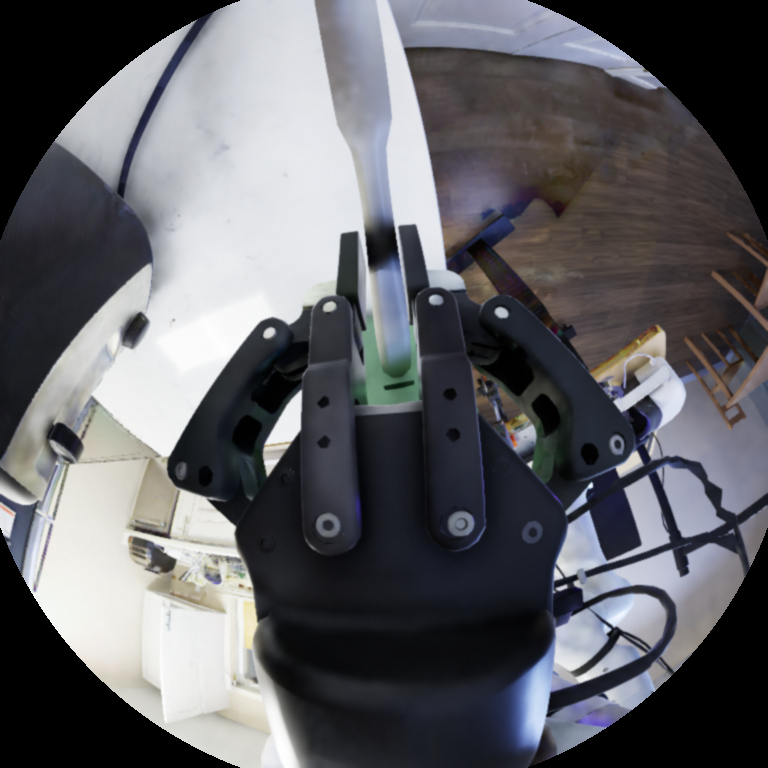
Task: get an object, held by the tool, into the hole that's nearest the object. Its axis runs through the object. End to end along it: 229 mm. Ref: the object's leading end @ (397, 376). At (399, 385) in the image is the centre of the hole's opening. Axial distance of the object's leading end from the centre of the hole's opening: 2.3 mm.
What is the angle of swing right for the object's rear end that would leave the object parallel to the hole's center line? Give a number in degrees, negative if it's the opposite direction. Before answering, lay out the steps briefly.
Leading end at (397, 376)
50 mm back along its center line: (388, 303)
If it were straight, that would be at (378, 304)
The difference has a component of 10.4 px right
At about 2.14 px/mm, that's 10.4 / 2.14 = 4.9 mm
Its rear end leans asin(4.9 / 50) = 6° that way, so its leading end points left
Answer: -6

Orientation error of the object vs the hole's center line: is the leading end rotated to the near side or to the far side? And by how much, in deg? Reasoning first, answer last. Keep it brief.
Leading end at (397, 376)
50 mm back along its center line: (388, 303)
If it were straight, that would be at (378, 304)
The difference has a component of 1.0 px to the near side
At about 1.1 px/mm, that's 1.0 / 1.1 = 0.9 mm
Its rear end leans asin(0.9 / 50) = 1° that way, so its leading end points to the far side
Answer: 1 degree to the far side

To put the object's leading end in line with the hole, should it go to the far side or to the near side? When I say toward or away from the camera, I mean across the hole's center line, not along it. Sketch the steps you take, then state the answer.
Leading end at (397, 376), hole at (399, 385)
Gap along the axis ≈ 2.3 mm
Pushed straight in, it lands at (398, 378)
Its miss has a component of 6.9 px to the far side
Scale that way ≈ 1.26 px/mm
Offset = 6.9 / 1.26 = 5.5 mm
Answer: near side

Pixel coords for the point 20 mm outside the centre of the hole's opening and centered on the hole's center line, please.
(392, 361)

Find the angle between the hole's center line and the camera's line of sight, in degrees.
42

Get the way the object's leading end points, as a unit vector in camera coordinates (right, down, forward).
[0.11, 0.66, 0.74]
